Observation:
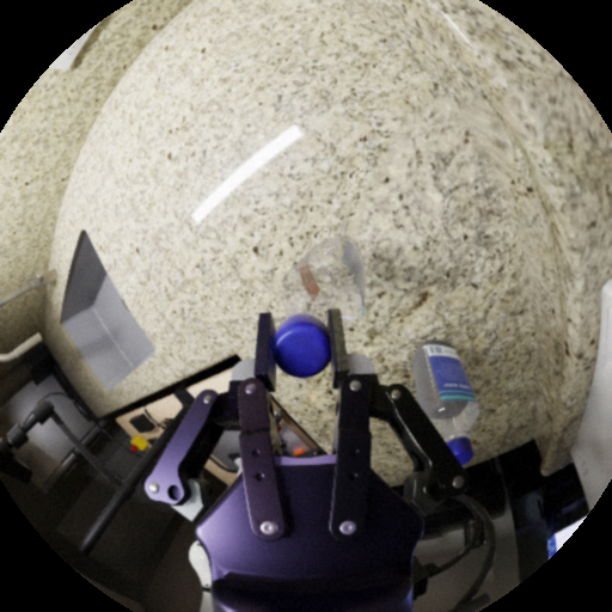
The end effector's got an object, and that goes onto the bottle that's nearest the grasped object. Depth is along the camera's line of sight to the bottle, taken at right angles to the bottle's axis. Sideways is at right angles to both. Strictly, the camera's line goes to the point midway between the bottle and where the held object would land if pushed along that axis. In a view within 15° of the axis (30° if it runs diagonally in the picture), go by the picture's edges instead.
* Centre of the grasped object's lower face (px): (302, 340)
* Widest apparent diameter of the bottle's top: 46 px
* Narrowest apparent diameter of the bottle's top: 39 px
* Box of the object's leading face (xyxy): [275, 313, 330, 364]
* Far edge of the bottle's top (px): (304, 336)
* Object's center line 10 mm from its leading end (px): (302, 346)
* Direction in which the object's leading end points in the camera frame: [0.00, -0.23, 0.97]
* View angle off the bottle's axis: 30.5°
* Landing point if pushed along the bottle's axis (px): (312, 318)
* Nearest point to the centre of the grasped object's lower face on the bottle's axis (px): (302, 340)

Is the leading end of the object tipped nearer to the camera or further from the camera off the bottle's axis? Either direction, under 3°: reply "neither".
Further

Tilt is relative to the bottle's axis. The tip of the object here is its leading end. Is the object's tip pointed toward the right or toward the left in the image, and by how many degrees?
Toward the left, 7.9°

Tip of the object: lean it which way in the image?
Right

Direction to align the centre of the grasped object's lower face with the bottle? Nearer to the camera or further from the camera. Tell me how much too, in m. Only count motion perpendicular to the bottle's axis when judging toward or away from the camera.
Further, 0.0004 m

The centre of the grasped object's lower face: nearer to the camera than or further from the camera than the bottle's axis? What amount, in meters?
Nearer, 0.0004 m
